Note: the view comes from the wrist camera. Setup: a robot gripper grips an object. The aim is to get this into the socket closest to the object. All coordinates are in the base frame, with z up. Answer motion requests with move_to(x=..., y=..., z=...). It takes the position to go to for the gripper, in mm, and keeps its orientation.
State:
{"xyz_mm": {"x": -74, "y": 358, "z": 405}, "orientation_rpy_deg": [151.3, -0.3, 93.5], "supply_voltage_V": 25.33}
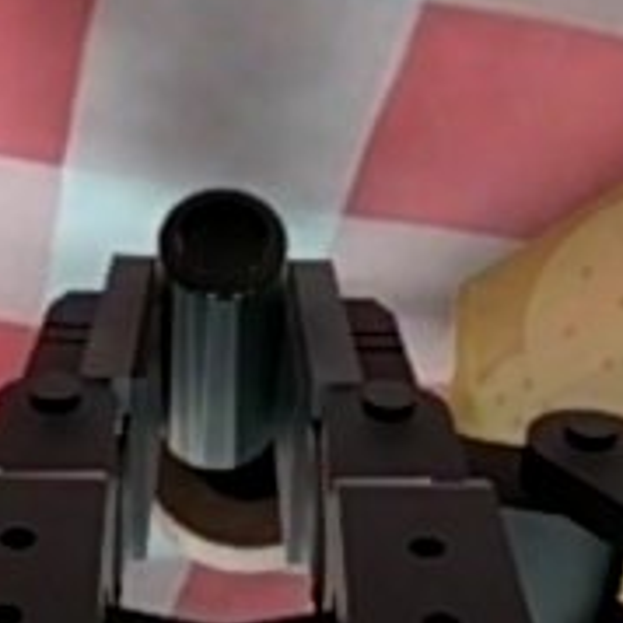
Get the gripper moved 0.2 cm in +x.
move_to(x=-72, y=358, z=405)
